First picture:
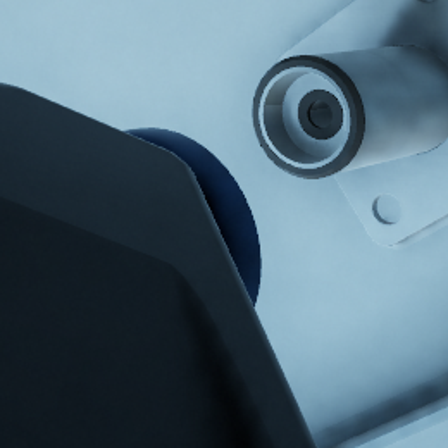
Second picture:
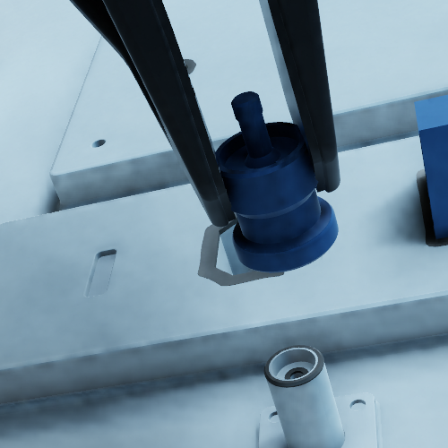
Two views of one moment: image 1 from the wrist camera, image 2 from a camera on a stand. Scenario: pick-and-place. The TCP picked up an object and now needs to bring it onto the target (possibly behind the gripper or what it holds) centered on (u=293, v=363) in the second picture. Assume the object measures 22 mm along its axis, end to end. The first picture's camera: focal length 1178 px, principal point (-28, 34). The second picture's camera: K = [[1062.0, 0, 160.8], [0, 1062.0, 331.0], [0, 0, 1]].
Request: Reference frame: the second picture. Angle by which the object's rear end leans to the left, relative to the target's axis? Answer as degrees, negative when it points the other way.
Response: 1
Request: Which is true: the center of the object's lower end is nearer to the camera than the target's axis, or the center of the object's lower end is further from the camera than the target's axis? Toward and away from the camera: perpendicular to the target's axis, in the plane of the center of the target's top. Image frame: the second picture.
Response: further
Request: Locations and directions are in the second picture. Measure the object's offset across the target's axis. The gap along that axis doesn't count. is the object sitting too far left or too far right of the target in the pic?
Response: too far right
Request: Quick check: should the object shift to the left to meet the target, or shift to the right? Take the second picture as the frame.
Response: It should shift to the left.
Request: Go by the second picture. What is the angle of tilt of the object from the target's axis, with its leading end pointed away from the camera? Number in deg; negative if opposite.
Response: 0
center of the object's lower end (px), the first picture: (162, 245)
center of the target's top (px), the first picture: (302, 117)
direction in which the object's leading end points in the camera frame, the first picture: [0.71, -0.03, 0.70]
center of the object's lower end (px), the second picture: (287, 242)
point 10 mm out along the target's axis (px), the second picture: (276, 307)
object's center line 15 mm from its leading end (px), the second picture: (258, 144)
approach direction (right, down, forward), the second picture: [0.30, 0.76, 0.58]
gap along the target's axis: 1.6 cm
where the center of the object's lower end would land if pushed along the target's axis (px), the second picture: (314, 336)
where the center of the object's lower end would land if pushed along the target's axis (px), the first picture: (309, 204)
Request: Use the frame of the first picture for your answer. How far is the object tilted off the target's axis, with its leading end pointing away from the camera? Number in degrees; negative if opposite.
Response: 1
